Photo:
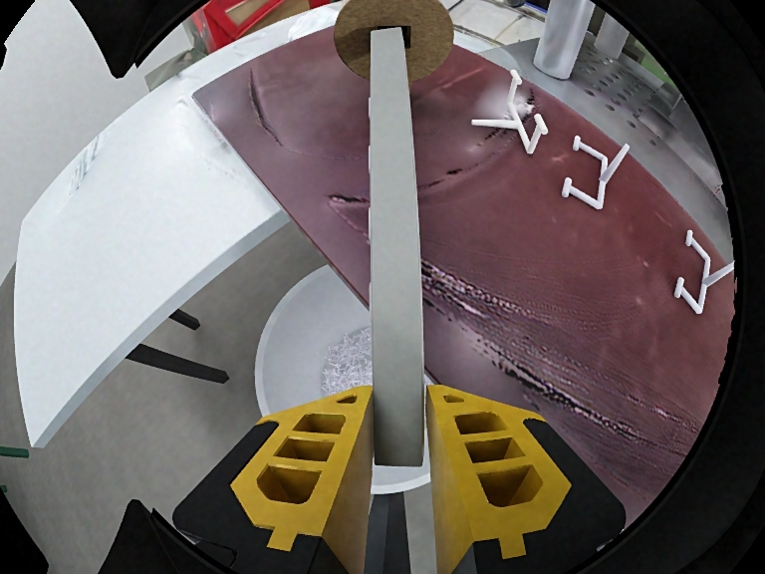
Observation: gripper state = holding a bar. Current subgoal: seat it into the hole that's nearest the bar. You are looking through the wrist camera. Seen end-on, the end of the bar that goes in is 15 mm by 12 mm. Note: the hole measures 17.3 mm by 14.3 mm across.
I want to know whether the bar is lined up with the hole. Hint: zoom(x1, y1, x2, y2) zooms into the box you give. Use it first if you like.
zoom(330, 0, 440, 110)
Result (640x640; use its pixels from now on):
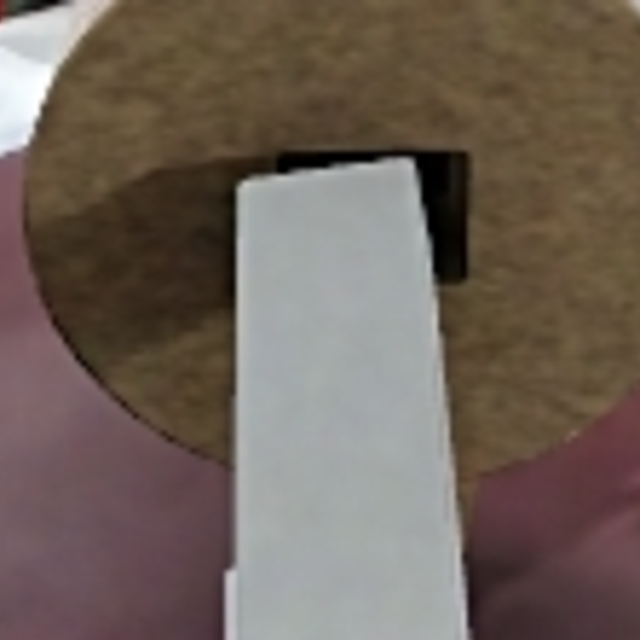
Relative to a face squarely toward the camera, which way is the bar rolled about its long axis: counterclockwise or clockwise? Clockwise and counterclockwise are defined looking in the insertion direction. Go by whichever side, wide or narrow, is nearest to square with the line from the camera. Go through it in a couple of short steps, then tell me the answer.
Across its leading end, its midline runs from (250, 230) to (422, 207)
Square to the camera, that would run from (248, 222) to (423, 215)
So it's rolled about 7° counterclockwise
Final answer: Counterclockwise
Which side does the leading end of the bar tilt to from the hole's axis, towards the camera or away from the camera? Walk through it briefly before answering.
If it were straight, the bar would be seen about 22° from end-on
It's seen about 35° from end-on
Its back end leans 35 - 22 = 13° away from the camera, so its leading end points towards the camera
Final answer: Towards
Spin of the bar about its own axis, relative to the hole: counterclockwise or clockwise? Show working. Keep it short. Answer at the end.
Across its leading end, its midline runs from (250, 230) to (422, 207)
Matched to the hole, that would run from (248, 220) to (423, 216)
So it's rolled about 8° counterclockwise
Final answer: Counterclockwise
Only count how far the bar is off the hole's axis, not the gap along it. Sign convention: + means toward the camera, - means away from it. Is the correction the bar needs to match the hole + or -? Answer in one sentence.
The correction is -.
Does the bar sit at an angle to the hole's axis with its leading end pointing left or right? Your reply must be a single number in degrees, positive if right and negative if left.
1
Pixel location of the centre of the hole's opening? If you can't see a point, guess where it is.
(373, 218)
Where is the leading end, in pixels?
(336, 217)
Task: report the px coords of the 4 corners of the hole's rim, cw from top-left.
(273, 153), (470, 150), (467, 283), (280, 287)
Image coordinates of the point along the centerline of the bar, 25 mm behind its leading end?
(344, 387)
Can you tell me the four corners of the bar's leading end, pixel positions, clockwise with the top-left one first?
(236, 178), (413, 154), (431, 257), (263, 279)
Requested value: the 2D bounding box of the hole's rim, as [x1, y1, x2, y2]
[273, 150, 470, 287]
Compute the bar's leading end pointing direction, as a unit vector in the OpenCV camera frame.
[-0.02, -0.99, 0.16]
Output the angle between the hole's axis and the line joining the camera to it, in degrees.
22
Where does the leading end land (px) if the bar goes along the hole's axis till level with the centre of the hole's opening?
(333, 187)
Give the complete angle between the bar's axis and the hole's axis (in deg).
13
